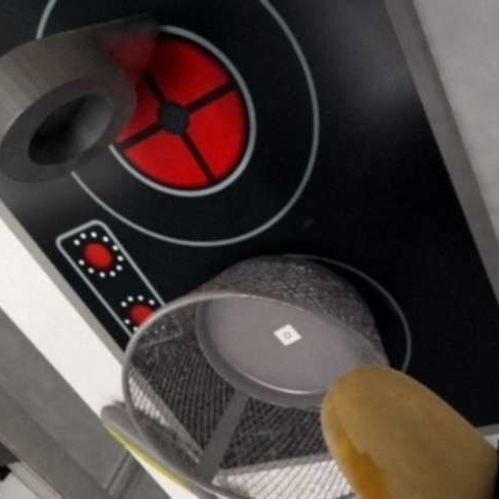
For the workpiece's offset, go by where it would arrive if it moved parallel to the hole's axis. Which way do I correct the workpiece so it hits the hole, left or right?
left
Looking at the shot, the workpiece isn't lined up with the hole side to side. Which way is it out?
Right
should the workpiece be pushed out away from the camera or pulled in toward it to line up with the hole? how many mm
pushed out away from the camera, 11.6 mm
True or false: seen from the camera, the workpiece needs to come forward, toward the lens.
False
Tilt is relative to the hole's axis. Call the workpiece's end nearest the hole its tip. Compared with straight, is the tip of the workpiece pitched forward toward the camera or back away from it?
The tip is pitched forward toward the camera.
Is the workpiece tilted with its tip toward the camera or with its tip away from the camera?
It's tilted 2° with its tip toward the camera.
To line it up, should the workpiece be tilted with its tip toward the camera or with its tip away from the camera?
Tilt it 2° with its tip away from the camera.
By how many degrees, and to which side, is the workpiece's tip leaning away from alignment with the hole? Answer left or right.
5 degrees, left
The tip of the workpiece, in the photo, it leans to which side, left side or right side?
left
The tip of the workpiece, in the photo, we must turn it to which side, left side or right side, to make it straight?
right
